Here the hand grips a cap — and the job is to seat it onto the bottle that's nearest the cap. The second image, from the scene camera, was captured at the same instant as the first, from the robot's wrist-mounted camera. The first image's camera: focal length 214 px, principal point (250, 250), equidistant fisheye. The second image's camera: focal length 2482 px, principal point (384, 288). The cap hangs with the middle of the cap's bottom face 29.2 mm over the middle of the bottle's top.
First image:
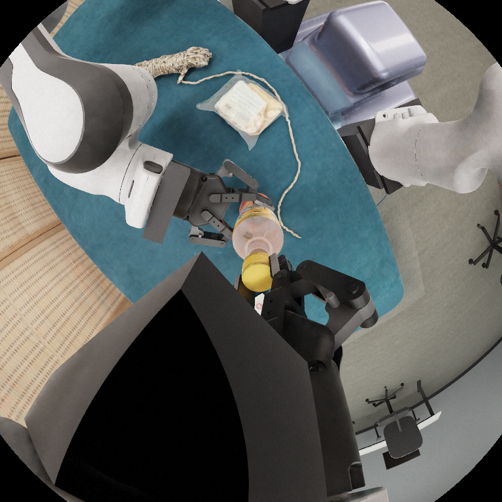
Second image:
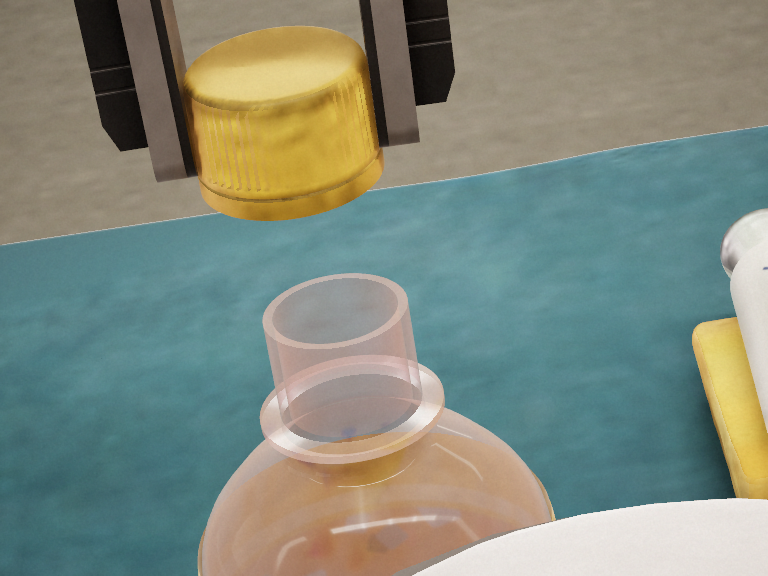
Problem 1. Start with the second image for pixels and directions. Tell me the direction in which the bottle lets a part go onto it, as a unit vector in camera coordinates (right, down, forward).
[0.13, 0.86, 0.49]
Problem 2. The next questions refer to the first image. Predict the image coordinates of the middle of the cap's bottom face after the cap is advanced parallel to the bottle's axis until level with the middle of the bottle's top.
(258, 253)
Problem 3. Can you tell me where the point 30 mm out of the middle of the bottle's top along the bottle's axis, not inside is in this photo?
(259, 272)
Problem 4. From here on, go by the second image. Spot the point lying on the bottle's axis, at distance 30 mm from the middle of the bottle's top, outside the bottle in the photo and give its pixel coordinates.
(309, 154)
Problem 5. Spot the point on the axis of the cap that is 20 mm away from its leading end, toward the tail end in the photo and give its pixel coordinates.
(273, 64)
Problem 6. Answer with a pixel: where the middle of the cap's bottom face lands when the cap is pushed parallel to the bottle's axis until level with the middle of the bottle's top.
(317, 326)
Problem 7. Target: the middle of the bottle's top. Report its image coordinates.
(335, 309)
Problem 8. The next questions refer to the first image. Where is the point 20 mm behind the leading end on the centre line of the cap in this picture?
(259, 278)
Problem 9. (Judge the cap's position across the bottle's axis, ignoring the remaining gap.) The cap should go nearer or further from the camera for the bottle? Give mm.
Further, 6 mm.
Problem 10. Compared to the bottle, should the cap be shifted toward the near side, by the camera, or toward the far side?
Toward the far side, 6 mm.
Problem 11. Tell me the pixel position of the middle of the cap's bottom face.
(259, 266)
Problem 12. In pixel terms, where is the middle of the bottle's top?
(258, 257)
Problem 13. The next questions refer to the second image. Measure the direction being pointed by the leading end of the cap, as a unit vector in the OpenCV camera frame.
[0.14, 0.85, 0.51]
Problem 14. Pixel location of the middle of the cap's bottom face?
(292, 174)
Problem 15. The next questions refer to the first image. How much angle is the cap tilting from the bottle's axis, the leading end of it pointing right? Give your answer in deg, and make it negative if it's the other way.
0
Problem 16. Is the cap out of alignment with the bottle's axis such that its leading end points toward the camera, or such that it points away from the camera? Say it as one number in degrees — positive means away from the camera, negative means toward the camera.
+1
